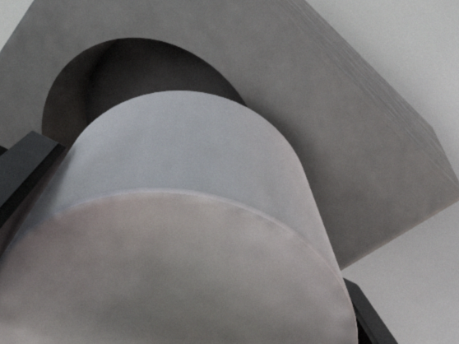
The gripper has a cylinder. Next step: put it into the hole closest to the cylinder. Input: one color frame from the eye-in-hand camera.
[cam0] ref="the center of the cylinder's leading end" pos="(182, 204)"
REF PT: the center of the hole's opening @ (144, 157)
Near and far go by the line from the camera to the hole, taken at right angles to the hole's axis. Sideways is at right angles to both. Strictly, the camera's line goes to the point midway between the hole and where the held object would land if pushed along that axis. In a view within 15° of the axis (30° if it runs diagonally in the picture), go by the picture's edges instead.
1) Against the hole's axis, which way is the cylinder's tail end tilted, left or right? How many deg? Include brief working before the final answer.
Leading end at (182, 204)
30 mm back along its center line: (170, 313)
If it were straight, that would be at (121, 298)
The difference has a component of 47.0 px right
At about 6.37 px/mm, that's 47.0 / 6.37 = 7.4 mm
Its tail end leans asin(7.4 / 30) = 14° that way, so its leading end points left
So: Right, 14°

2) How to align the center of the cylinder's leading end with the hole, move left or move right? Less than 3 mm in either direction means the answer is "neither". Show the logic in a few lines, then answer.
Leading end at (182, 204), hole at (144, 157)
Gap along the axis ≈ 9.9 mm
Pushed straight in, it lands at (196, 183)
Its miss has a component of 56.6 px right
Scale that way ≈ 4.14 px/mm
Offset = 56.6 / 4.14 = 13.7 mm
So: Left
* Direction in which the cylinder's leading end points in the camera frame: [0.07, -0.38, 0.92]
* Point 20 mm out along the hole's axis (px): (105, 197)
